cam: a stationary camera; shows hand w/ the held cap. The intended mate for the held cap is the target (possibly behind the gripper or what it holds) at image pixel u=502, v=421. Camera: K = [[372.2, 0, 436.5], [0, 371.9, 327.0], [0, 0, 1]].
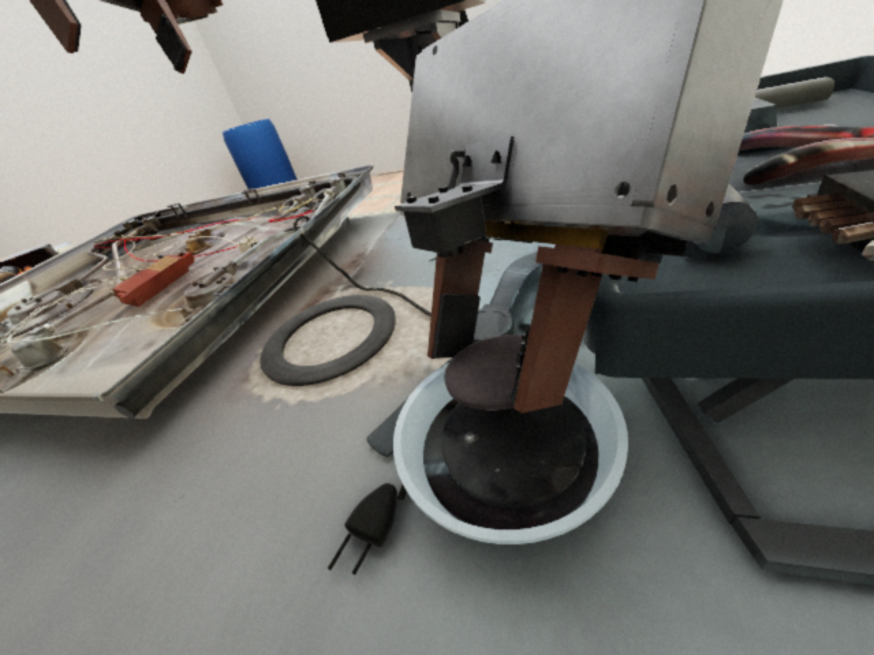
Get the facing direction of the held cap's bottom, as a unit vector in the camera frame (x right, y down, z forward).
[0.26, 0.84, 0.47]

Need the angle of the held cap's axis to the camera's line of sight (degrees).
53

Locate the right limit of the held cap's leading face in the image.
(557, 361)

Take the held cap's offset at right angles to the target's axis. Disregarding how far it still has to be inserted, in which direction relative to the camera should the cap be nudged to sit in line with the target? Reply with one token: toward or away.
toward

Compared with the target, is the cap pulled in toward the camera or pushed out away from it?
Pushed out

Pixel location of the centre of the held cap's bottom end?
(500, 372)

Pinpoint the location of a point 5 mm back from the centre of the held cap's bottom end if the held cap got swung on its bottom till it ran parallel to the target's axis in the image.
(499, 365)

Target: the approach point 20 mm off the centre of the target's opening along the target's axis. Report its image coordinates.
(497, 394)

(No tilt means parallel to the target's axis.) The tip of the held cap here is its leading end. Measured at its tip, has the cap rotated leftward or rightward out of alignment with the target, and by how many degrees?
Rightward, 3°

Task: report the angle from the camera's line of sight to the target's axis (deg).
39

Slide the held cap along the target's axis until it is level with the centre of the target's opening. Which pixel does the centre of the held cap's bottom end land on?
(503, 390)

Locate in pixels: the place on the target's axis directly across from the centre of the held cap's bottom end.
(498, 402)

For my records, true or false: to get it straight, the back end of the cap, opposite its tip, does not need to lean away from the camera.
True

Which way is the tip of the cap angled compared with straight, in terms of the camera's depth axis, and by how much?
Toward the camera, 7°
